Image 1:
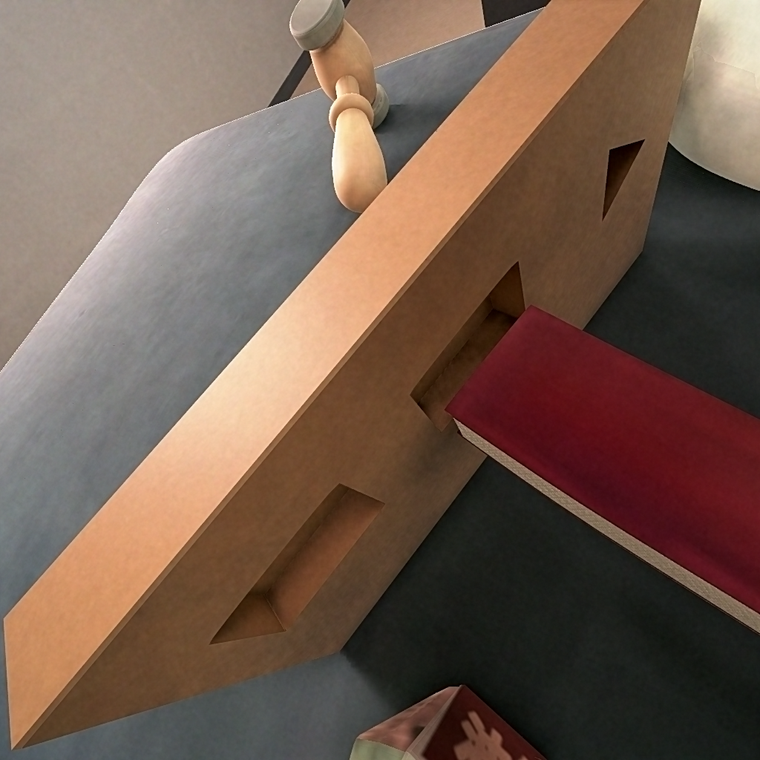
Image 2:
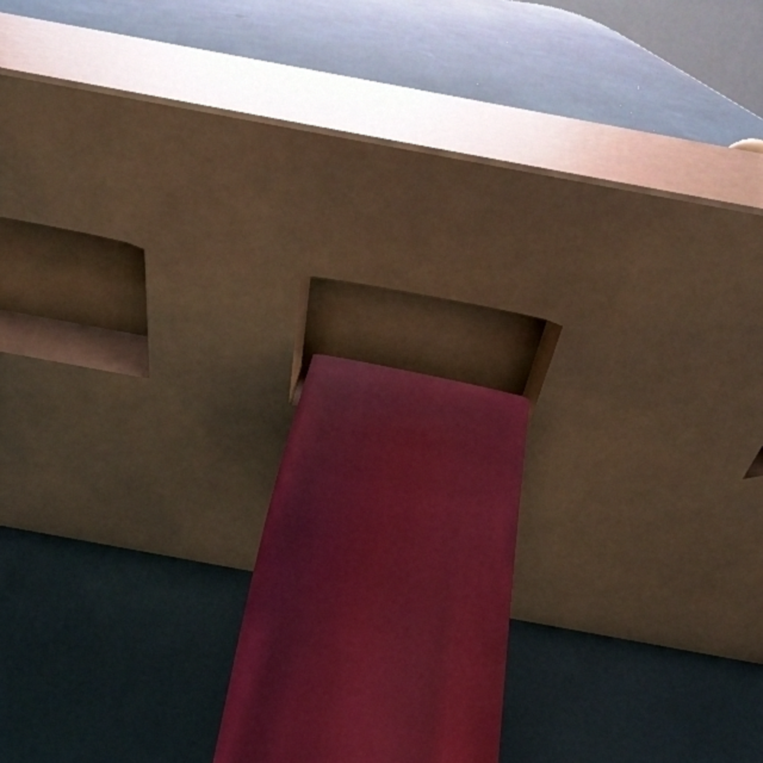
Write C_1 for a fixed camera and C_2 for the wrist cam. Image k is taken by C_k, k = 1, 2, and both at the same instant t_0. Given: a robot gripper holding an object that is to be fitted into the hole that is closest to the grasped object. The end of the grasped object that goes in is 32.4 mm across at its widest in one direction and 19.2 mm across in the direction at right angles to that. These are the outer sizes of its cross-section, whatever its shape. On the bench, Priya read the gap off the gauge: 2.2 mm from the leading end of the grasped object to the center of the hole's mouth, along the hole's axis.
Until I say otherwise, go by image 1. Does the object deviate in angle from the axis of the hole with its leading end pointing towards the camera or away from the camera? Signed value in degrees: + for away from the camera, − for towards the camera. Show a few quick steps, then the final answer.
If it were straight, the object would be seen about 68° from end-on
It's seen about 71° from end-on
Its rear end leans 71 - 68 = 3° away from the camera, so its leading end points towards the camera
Answer: -3
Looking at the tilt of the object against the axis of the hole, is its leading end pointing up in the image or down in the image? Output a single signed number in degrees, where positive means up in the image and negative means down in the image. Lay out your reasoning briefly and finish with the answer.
Leading end at (491, 372)
30 mm back along its center line: (615, 443)
If it were straight, that would be at (617, 439)
The difference has a component of 4.7 px down in the image
At about 5.01 px/mm, that's 4.7 / 5.01 = 0.9 mm
Its rear end leans asin(0.9 / 30) = 2° that way, so its leading end points up in the image
Answer: 2
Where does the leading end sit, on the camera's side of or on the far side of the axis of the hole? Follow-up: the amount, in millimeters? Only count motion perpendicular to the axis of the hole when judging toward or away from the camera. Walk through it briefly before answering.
Image 1: leading end at (491, 372), hole at (476, 353)
Image 2: leading end at (411, 418), hole at (418, 364)
Let g be the gap along the axis, d the offset away from image 1's camera, and s the offset downward in image 1
s ≈ 2.4 mm
In image 1 it looks 5.6 mm out along the axis: 0.9 g + 0.43 d - 0.01 s = 5.6
In image 2 it looks 8.3 mm out along the axis: 0.59 g + 0.78 d + 0.22 s = 8.3
Solving: g = 2.3 mm, d = 8.2 mm
Answer: 8.2 mm to the far side
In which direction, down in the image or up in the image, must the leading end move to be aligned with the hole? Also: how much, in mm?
2.4 mm up
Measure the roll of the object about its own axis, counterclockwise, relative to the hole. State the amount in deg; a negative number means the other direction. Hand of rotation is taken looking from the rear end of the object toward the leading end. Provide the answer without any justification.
-1
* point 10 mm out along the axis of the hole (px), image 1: (513, 372)
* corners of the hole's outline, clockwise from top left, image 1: (518, 257), (527, 322), (440, 433), (408, 393)
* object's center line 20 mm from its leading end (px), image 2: (396, 520)
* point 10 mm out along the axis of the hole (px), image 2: (413, 406)
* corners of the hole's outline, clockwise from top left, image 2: (301, 272), (565, 320), (521, 446), (288, 404)
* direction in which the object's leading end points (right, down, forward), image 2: [0.12, -0.65, 0.75]
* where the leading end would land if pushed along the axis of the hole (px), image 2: (412, 409)
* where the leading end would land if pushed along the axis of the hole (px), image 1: (483, 368)
